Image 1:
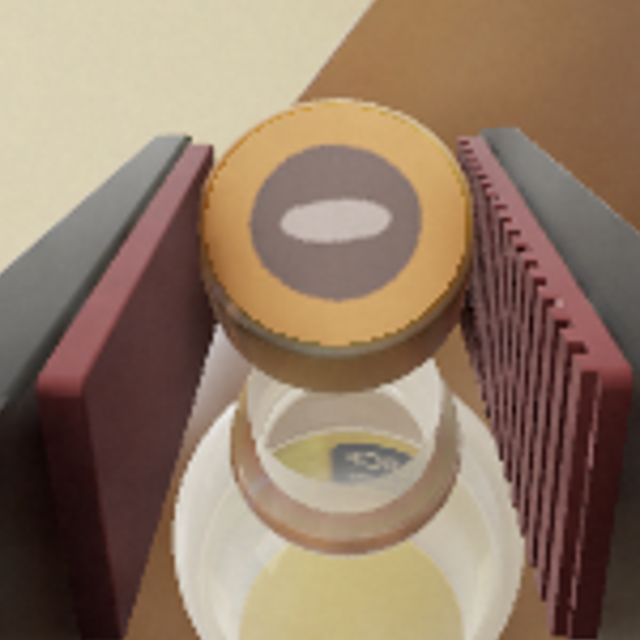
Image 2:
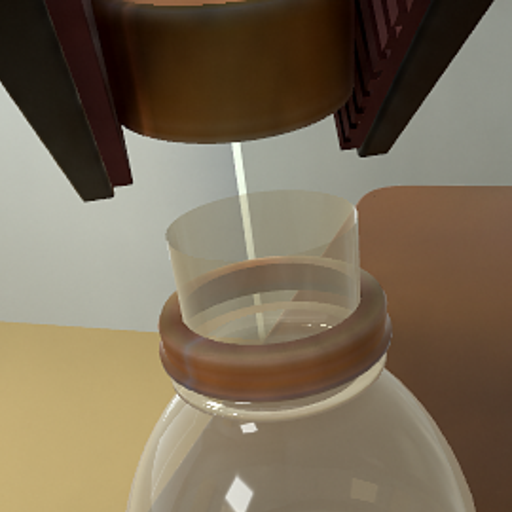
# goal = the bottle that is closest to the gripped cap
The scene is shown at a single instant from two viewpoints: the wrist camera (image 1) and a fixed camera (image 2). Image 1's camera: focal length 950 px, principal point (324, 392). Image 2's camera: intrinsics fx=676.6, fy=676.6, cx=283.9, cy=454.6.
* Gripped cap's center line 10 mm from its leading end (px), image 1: (336, 235)
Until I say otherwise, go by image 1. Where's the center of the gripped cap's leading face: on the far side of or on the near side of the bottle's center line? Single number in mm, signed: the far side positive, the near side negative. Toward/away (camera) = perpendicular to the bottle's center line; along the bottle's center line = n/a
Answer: 10.1
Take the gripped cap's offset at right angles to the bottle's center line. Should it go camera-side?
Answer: Yes.
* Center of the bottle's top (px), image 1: (345, 426)
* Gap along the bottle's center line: 25.6 mm
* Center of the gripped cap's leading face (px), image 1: (337, 270)
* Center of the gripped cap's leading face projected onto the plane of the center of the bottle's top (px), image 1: (340, 364)
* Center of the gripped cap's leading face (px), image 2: (231, 91)
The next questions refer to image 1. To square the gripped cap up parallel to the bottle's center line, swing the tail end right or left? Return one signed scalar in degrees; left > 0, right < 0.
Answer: 0
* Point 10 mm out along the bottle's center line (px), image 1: (344, 396)
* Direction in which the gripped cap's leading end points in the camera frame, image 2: [0.06, 0.67, 0.74]
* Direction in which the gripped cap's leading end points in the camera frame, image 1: [0.03, 0.28, 0.96]
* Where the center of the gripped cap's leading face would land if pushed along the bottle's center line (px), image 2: (255, 273)
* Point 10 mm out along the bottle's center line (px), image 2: (262, 231)
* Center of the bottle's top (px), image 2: (270, 299)
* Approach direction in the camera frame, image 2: [0.10, 0.78, 0.62]
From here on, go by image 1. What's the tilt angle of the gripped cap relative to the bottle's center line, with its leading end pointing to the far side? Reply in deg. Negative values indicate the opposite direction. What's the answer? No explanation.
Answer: 10
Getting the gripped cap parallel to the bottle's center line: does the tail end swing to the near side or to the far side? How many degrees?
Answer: 10° to the far side
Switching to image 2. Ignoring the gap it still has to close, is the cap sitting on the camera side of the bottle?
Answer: No
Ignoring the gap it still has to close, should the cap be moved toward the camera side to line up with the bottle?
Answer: Yes
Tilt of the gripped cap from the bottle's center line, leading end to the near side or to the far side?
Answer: Far side
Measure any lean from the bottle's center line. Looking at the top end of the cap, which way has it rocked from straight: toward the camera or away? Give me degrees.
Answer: Toward the camera, 9°
